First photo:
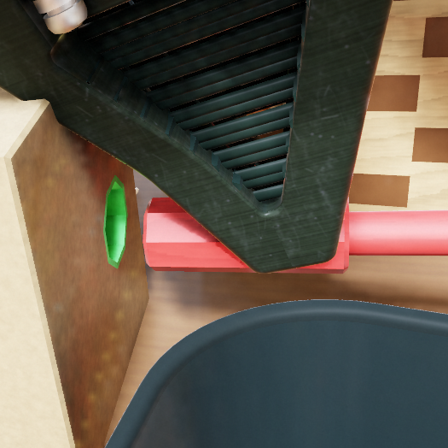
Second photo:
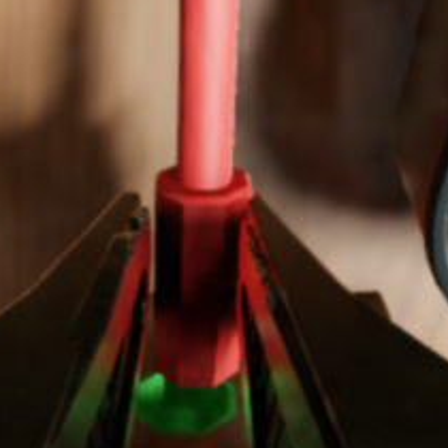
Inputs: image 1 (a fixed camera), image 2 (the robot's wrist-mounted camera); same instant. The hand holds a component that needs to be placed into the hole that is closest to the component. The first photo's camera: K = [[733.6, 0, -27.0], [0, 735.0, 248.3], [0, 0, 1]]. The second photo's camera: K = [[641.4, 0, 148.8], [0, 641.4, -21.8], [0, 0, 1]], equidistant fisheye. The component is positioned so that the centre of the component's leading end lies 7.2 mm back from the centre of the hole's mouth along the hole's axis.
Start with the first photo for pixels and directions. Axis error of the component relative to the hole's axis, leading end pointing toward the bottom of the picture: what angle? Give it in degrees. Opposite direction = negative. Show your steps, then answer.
Leading end at [150, 234]
50 mm back along its center line: [438, 233]
If it were straight, that would be at [438, 240]
The difference has a component of 7.4 px toward the top of the picture
At about 5.74 px/mm, that's 7.4 / 5.74 = 1.3 mm
Its back end leans asin(1.3 / 50) = 1° that way, so its leading end points toward the bottom of the picture
=> 1

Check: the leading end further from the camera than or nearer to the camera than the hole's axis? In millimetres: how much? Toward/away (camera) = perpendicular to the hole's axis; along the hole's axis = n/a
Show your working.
The first photo: leading end at [150, 234], hole at [116, 222]
The second photo: leading end at [195, 363], hole at [182, 398]
Let g be the gap along the axis, d the offset away from the first photo's camera, and s the offset downward in the first photo
s ≈ 2.4 mm
In the first photo it looks 6.8 mm out along the axis: 0.97 g + 0.25 d = 6.8
In the second photo it looks 1.8 mm across the axis (right is positive): -0.85 d + 0.53 s = 1.8
Solving: g = 7.2 mm, d = -0.6 mm
=> Nearer, 0.6 mm
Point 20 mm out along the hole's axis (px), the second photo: [188, 310]
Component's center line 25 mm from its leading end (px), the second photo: [201, 242]
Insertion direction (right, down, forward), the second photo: [-0.02, 0.99, 0.10]
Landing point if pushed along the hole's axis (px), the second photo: [193, 392]
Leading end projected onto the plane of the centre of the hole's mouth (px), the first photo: [115, 234]
